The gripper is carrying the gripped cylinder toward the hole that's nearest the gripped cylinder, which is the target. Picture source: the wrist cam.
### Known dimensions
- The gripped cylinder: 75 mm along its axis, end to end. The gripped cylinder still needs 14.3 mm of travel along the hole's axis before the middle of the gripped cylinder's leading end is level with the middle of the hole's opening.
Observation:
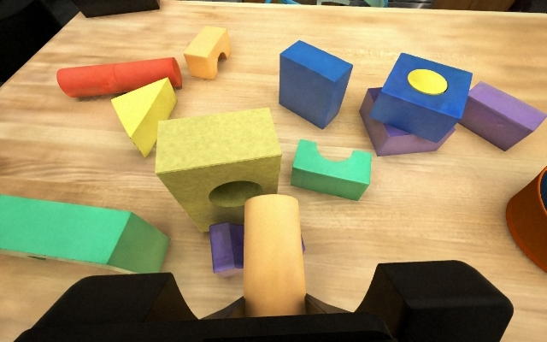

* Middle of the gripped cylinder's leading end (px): [271, 202]
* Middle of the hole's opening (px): [236, 195]
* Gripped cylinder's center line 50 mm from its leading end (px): [273, 278]
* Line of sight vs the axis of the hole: 64°
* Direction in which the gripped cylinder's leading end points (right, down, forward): [-0.03, -0.91, 0.41]
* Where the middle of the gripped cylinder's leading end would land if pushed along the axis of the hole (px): [267, 185]
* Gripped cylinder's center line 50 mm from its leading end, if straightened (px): [287, 276]

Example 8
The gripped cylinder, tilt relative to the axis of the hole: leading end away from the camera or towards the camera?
Towards

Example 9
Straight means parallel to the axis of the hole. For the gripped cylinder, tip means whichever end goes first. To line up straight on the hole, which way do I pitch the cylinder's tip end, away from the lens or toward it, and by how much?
Away from the lens, 7°

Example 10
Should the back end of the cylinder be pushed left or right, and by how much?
Right, 10°

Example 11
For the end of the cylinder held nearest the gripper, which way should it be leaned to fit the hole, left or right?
right

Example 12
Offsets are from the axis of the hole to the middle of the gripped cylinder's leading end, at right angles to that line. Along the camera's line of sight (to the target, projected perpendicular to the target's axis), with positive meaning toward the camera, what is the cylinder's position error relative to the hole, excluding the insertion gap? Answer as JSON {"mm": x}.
{"mm": 6.5}

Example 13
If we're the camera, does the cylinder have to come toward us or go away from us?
away from us
